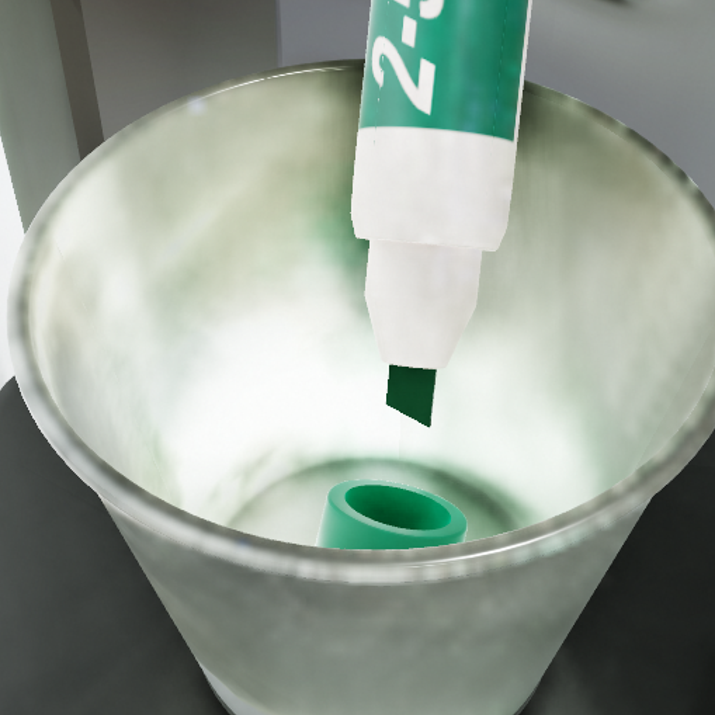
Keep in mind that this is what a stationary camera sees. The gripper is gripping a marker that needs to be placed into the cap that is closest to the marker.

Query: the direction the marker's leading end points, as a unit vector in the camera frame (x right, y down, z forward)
[-0.10, 0.99, 0.06]
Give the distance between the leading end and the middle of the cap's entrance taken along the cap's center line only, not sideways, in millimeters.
11.4
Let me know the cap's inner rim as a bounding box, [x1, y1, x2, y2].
[344, 484, 450, 530]
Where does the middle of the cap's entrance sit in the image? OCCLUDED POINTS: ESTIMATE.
x=397, y=506
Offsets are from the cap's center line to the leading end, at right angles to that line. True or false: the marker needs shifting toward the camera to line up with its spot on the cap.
False
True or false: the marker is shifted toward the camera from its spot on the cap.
True
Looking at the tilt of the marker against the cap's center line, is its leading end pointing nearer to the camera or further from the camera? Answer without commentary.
Nearer
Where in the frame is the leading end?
x=413, y=424
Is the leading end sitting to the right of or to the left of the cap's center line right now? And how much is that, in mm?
0.3 mm left
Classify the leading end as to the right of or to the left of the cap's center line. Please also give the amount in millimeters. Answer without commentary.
0.3 mm left
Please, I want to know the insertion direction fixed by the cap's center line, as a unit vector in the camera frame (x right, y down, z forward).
[-0.19, 0.96, 0.23]
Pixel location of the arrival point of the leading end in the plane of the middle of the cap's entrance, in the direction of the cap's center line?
x=391, y=521
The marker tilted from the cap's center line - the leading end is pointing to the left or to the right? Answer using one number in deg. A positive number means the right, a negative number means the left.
6.5
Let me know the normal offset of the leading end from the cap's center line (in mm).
4.8
